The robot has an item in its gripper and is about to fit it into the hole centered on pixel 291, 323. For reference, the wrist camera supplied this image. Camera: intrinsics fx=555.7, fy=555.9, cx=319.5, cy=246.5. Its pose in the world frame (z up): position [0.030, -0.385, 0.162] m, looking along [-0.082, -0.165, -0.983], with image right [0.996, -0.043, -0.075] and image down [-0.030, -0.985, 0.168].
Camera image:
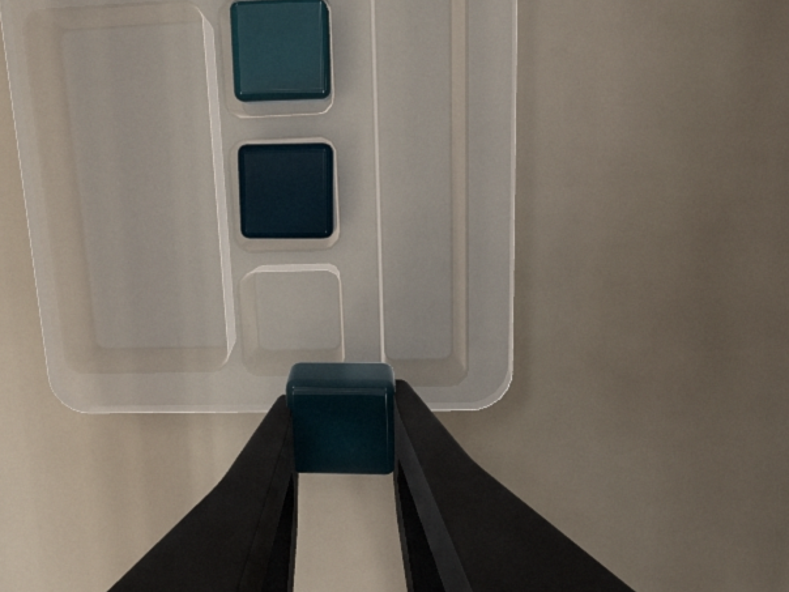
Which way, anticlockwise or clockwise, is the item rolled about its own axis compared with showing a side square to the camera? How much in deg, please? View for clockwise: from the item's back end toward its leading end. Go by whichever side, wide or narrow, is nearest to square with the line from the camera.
anticlockwise, 6°

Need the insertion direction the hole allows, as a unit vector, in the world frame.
[0.00, 0.00, -1.00]

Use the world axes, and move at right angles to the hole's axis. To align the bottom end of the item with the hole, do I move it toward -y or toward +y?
+y

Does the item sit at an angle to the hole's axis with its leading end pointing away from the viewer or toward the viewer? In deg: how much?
toward, 8°

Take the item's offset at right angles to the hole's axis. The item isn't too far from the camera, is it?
Yes, it is.

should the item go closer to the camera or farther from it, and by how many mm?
closer to the camera, 11.2 mm

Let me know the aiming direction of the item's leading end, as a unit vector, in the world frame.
[0.02, 0.13, -0.99]

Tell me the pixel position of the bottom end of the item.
(343, 403)

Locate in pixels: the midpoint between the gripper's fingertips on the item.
(342, 409)

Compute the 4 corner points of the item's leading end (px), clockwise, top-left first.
(290, 358), (392, 358), (393, 446), (296, 444)

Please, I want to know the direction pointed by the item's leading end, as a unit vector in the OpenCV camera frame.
[0.09, -0.30, 0.95]

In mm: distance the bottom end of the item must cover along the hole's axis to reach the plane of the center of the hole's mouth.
8.4 mm

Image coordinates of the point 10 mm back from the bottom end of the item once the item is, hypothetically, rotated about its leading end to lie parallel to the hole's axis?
(341, 427)

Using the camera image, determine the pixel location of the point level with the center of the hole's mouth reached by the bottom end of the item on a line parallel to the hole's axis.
(344, 386)
